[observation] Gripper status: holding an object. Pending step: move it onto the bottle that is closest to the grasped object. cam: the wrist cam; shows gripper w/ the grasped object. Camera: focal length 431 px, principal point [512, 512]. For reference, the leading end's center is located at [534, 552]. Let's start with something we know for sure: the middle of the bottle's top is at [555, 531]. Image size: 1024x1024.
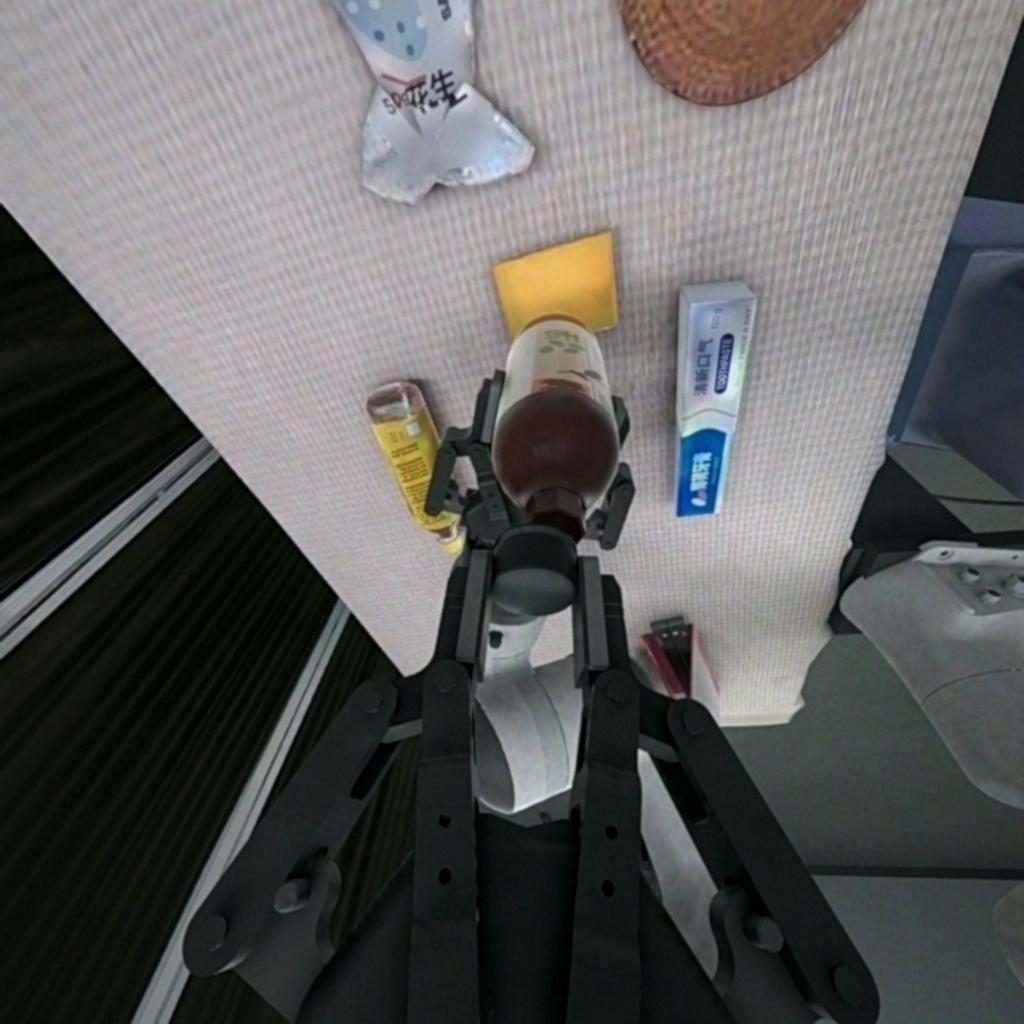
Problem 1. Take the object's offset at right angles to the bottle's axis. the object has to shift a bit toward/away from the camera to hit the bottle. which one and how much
away, 6 mm

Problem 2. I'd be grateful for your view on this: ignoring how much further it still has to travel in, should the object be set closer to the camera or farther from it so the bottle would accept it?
farther

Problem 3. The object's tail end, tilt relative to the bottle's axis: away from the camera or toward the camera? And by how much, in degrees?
away, 5.2°

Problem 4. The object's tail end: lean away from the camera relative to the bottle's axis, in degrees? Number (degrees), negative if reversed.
5.2

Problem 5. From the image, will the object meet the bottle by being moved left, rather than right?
No

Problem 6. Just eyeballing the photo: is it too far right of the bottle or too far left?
It's too far left.
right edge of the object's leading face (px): [577, 552]
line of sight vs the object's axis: 51.3°
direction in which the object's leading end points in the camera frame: [0.07, -0.72, 0.69]
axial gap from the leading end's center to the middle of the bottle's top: 0.017 m
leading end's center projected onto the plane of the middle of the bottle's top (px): [535, 519]
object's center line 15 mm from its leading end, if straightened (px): [533, 585]
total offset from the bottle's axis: 0.010 m
